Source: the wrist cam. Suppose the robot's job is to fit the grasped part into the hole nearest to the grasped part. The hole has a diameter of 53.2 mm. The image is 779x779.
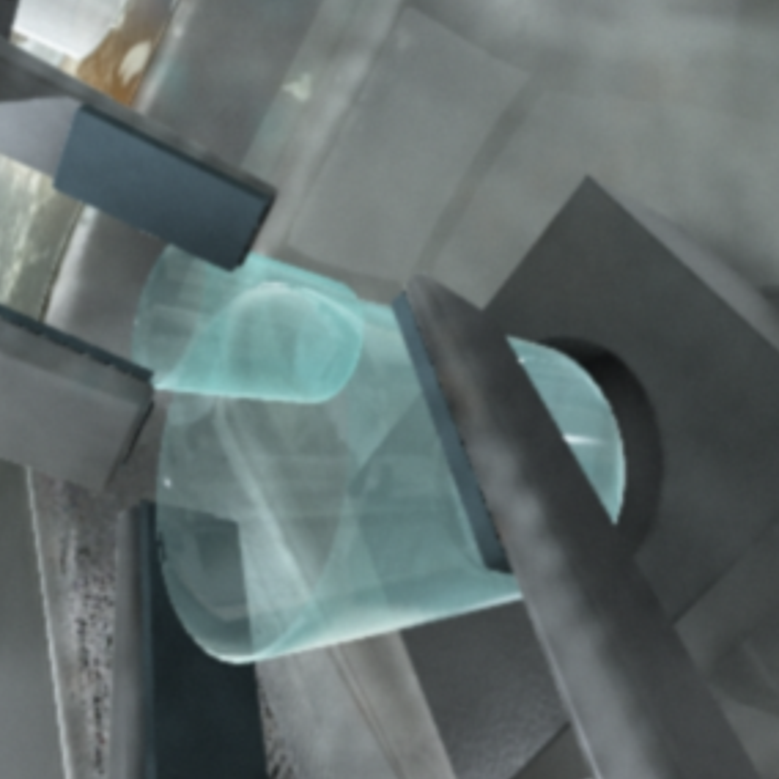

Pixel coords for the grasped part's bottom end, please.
(528, 462)
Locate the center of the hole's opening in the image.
(554, 456)
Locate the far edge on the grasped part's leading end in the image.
(448, 453)
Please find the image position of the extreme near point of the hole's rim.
(663, 467)
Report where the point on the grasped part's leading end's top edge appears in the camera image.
(533, 348)
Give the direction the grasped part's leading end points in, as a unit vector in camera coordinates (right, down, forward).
[0.69, 0.25, 0.68]
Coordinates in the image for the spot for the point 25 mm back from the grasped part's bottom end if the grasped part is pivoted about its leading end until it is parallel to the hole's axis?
(447, 454)
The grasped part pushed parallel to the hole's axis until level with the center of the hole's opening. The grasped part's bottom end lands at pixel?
(539, 463)
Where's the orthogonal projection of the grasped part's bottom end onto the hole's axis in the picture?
(543, 455)
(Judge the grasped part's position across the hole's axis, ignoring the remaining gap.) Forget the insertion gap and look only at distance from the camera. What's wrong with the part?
Too far from the camera.
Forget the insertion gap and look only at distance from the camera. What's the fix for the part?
Move it toward the camera.
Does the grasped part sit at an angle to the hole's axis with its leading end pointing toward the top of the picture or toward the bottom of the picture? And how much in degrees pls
3° up
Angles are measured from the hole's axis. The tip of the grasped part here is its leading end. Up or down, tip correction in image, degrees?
Down 3°
